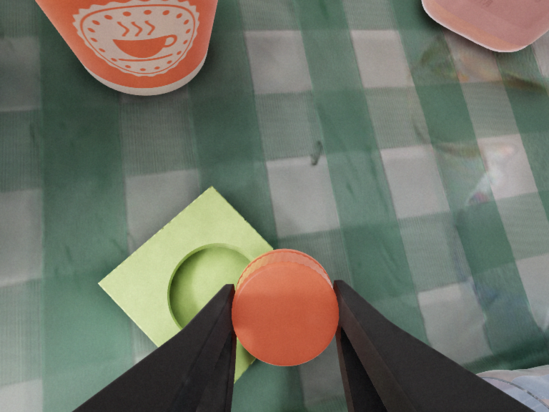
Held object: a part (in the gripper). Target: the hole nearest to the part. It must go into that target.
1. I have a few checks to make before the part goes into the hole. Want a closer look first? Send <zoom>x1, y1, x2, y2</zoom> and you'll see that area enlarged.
<zoom>110, 100, 420, 410</zoom>
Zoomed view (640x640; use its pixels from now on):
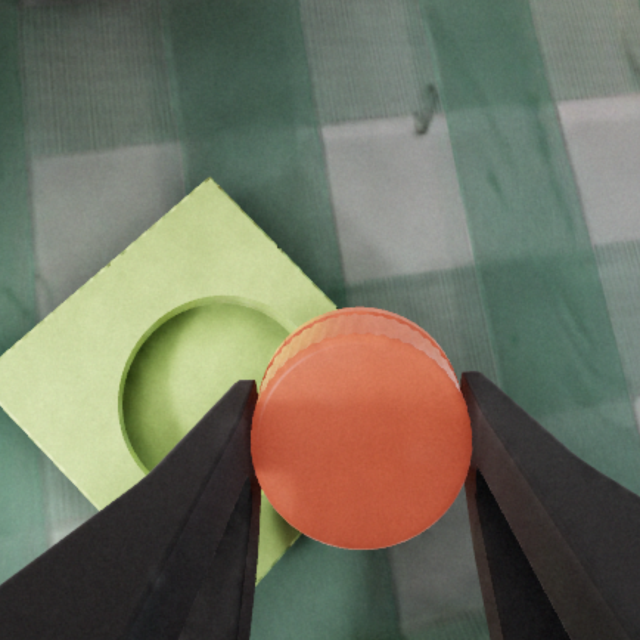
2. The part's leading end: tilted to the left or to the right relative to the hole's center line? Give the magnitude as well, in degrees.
12 degrees right
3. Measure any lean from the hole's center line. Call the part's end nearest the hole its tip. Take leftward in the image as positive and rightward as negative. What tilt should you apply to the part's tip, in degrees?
12°
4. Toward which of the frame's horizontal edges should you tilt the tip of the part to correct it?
Toward the bottom edge
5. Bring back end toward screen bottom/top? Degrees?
Toward screen top, 19°
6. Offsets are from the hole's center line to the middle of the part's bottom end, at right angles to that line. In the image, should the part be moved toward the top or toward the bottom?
Top
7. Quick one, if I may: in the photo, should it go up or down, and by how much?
Up, 1.7 mm
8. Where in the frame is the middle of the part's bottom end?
[359, 406]
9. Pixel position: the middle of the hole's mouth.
[223, 396]
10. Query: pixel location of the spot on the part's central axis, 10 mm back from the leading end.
[360, 428]
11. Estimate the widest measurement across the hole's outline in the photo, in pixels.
212
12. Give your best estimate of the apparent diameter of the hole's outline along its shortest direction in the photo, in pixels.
203
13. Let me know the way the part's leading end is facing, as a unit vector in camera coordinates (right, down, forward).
[0.01, -0.08, 1.00]
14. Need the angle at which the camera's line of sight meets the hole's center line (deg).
3
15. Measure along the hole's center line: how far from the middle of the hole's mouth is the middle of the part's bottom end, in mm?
Hard to tell when looking along the axis: about 5 to 19 mm. A look from the side would help.
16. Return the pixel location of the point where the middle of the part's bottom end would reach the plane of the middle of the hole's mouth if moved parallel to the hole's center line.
[348, 407]
